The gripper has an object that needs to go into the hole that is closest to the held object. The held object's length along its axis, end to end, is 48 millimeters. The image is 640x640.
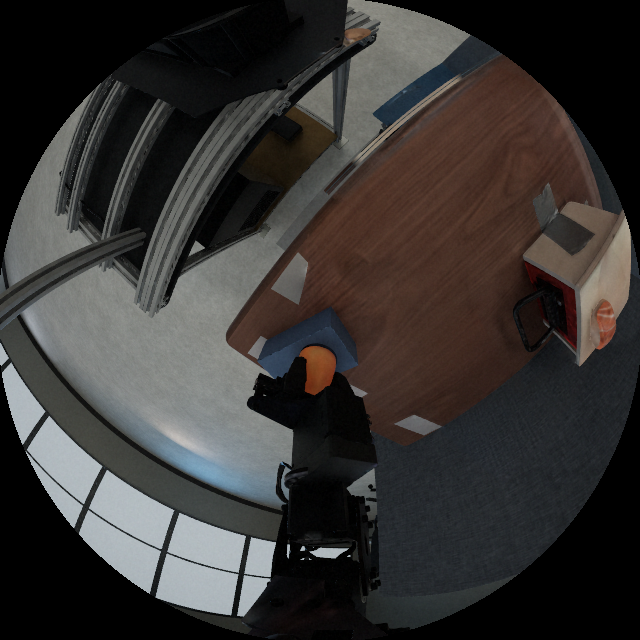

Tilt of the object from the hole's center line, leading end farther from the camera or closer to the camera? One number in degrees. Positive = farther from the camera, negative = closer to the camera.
-8

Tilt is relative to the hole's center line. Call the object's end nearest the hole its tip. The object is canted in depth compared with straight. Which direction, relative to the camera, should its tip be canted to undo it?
Away from the camera

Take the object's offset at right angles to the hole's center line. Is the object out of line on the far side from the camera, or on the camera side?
On the camera side, 4.2 mm.

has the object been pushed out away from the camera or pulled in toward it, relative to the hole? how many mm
pulled in toward the camera, 4.2 mm

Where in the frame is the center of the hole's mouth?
(317, 359)

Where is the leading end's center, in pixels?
(317, 358)

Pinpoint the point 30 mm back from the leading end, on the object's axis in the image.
(314, 384)

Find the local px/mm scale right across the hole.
1.0

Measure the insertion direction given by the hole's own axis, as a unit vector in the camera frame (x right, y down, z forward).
[0.06, -0.50, 0.86]

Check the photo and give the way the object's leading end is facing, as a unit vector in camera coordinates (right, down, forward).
[0.08, -0.62, 0.78]

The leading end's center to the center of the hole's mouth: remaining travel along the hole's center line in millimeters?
4.7 mm

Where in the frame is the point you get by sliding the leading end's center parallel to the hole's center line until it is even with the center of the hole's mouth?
(317, 355)

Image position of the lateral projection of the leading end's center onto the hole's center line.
(317, 362)
